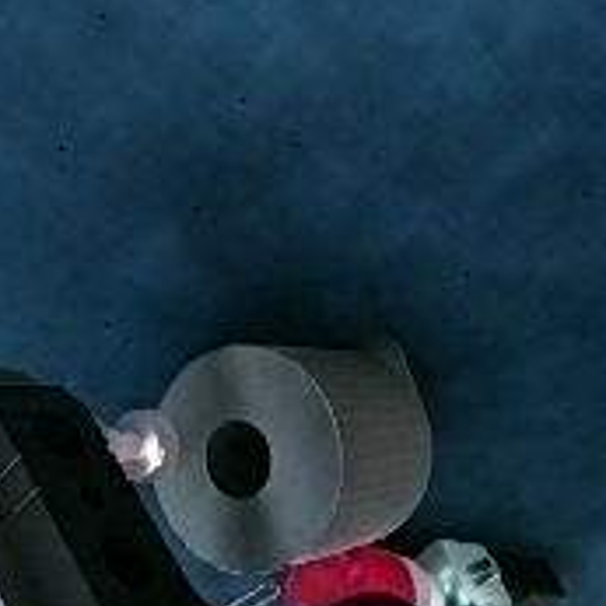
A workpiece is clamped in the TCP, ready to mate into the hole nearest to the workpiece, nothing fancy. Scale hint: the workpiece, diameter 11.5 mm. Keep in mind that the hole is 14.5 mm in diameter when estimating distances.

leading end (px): (152, 445)
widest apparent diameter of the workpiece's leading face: 71 px
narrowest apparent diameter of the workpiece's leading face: 55 px
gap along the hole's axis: 24 mm
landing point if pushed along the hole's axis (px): (237, 438)
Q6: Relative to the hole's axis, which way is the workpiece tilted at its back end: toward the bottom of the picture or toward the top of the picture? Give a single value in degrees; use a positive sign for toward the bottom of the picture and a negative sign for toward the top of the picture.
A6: -1
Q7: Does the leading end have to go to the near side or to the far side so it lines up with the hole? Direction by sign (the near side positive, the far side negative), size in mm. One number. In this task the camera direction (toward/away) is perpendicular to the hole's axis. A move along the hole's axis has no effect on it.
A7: 0
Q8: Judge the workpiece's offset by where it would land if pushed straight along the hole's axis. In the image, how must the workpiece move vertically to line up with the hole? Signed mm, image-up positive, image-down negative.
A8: -4 mm
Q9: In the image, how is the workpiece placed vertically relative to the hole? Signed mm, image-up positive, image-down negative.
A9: +4 mm
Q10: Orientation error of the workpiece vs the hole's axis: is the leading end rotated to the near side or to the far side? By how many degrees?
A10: 0 degrees
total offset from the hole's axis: 4 mm
